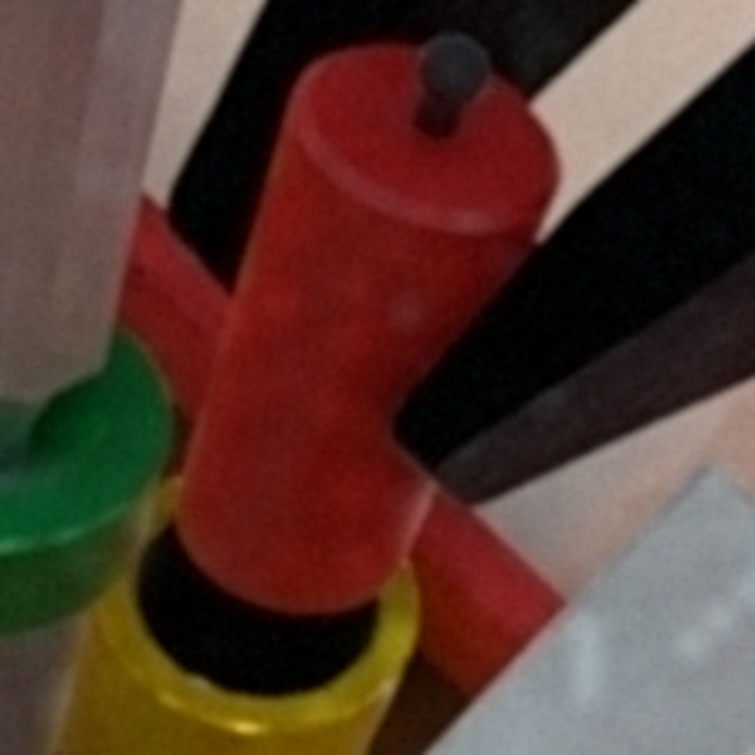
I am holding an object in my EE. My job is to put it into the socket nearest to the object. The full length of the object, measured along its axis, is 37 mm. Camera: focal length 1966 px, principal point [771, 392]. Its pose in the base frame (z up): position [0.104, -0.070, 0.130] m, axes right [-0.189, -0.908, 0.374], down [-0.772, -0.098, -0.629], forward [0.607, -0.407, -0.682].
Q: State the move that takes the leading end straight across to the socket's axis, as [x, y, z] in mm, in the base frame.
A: [-0.3, 0.5, 0.0]
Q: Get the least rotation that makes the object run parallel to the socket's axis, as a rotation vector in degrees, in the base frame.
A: [-1, -4, 0]
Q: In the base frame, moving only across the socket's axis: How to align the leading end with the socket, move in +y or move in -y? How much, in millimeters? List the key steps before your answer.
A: Move right ≈ -0.4 mm, along [-0.30, -0.95, 0.00]
Move away from the camera ≈ -0.5 mm, along [0.95, -0.30, 0.00]
y: -0.4 × -0.95 + -0.5 × -0.3 = 0.5 mm
Final answer: +y, 0.5 mm
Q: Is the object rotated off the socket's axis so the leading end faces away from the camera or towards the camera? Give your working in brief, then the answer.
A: Leading end at [291, 527]
30 mm back along its center line: [423, 155]
If it were straight, that would be at [415, 179]
The difference has a component of 26.3 px away from the camera
At about 13.11 px/mm, that's 26.3 / 13.11 = 2.0 mm
Its tail end leans asin(2.0 / 30) = 4° that way, so its leading end points towards the camera
Final answer: towards
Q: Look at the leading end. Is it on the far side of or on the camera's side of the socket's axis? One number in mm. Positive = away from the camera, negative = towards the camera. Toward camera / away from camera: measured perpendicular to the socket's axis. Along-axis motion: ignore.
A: 0.5
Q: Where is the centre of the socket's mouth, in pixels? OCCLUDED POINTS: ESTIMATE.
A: [262, 590]
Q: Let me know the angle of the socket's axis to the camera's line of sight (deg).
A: 36 degrees
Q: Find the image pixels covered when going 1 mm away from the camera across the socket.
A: 13.2
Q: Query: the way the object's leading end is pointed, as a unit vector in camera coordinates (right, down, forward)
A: [-0.38, 0.67, 0.63]
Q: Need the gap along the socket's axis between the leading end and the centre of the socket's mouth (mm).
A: 6.4 mm
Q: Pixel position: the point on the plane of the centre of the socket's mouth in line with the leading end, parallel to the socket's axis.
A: [270, 586]
